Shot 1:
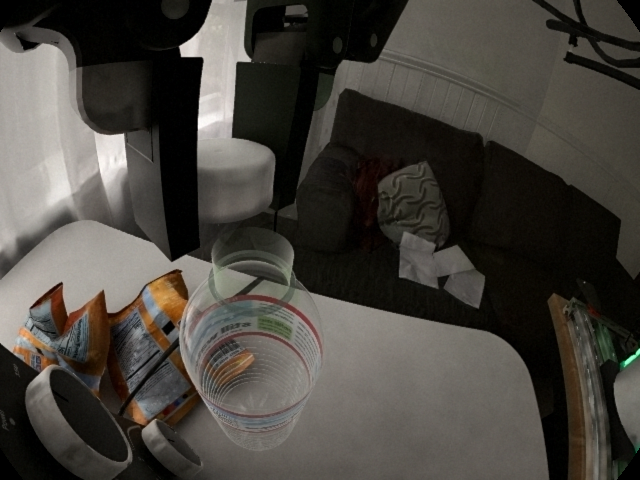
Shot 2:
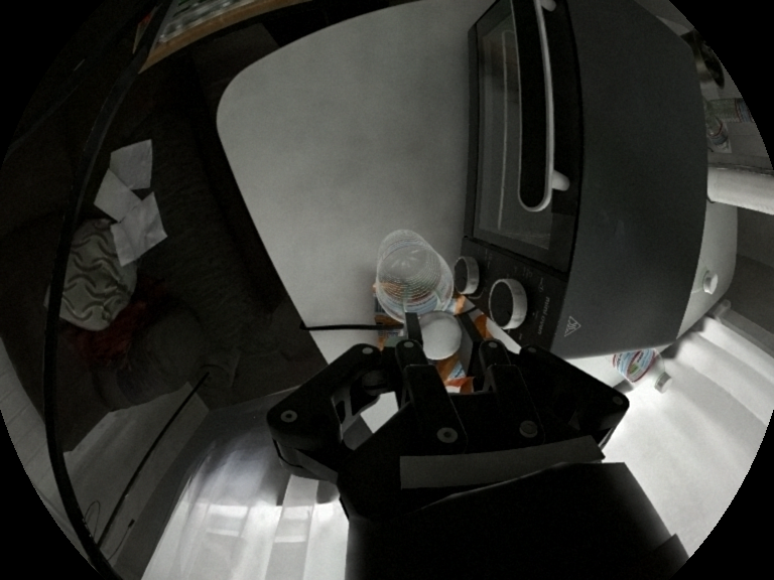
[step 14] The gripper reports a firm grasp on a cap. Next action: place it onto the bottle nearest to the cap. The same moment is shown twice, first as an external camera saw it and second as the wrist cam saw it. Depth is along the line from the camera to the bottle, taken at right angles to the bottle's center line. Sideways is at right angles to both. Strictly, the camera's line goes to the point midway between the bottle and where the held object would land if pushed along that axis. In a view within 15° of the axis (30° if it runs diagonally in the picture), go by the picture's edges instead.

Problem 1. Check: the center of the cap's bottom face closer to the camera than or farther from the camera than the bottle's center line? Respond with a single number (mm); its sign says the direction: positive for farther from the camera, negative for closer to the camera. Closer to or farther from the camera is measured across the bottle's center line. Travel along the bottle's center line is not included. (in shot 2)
8.6

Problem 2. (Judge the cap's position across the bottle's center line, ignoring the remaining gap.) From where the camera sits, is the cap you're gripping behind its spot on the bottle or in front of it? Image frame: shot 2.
Behind

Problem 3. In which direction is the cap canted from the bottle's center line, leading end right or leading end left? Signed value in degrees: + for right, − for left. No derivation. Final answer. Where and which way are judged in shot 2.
1

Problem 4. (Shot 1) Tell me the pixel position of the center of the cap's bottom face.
[218, 193]

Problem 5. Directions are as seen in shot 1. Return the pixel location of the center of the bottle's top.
[252, 277]

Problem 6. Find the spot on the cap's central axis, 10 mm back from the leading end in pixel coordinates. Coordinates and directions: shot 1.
[219, 155]

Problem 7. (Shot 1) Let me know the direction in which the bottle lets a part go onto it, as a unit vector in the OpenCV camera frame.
[-0.17, 0.79, 0.59]

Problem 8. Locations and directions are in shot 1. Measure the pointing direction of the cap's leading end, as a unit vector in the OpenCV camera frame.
[-0.17, 0.80, 0.57]

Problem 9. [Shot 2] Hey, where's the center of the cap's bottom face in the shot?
[436, 331]

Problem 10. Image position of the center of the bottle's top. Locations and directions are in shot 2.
[421, 302]

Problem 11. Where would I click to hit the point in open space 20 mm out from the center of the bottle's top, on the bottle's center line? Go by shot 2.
[425, 314]

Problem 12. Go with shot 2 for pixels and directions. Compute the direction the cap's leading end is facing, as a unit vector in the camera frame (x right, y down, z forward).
[0.00, -0.34, 0.94]

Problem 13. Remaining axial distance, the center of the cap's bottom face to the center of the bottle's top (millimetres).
28.6 mm

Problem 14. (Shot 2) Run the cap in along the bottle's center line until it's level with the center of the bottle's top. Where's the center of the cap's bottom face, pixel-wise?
[429, 312]

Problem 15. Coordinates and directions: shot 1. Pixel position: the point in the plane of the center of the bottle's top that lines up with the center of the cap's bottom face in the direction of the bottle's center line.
[224, 275]
